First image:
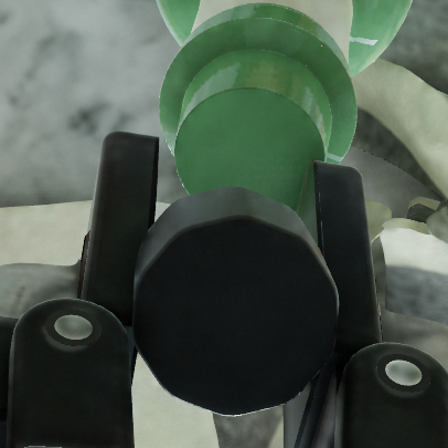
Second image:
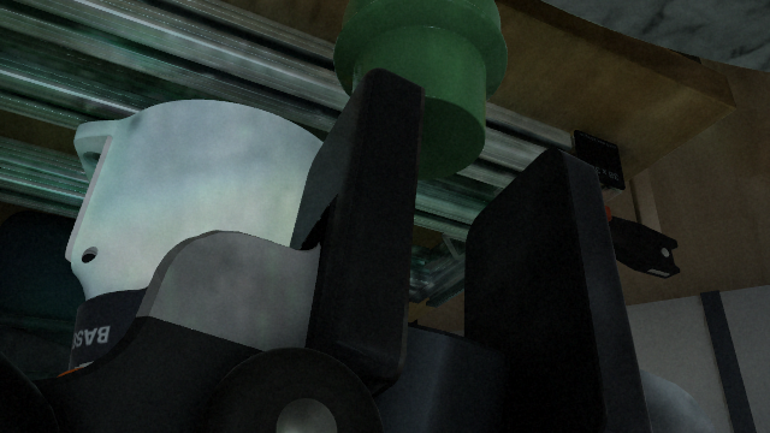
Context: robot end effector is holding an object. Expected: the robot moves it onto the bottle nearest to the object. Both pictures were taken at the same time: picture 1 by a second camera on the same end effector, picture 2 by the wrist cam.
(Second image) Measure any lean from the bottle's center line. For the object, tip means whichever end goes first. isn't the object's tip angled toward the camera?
yes
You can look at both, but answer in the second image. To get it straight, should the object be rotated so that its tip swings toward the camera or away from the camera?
Away from the camera
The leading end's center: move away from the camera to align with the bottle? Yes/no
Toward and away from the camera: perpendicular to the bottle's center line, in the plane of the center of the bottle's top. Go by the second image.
yes
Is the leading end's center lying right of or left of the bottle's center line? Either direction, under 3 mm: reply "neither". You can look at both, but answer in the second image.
neither
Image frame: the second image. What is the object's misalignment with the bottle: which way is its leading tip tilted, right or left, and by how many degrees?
Right, 11 degrees
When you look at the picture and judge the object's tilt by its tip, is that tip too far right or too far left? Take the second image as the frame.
The tip is too far right.
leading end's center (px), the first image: (228, 280)
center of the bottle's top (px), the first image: (249, 157)
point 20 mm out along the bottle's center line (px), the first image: (236, 226)
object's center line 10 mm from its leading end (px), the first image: (232, 307)
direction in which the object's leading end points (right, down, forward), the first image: [-0.08, -0.19, 0.98]
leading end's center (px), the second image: (415, 340)
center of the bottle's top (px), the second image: (416, 142)
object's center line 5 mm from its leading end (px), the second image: (406, 383)
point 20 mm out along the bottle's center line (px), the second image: (413, 265)
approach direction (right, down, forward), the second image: [0.05, -0.86, 0.51]
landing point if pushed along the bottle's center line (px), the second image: (421, 136)
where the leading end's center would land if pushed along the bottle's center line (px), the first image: (248, 169)
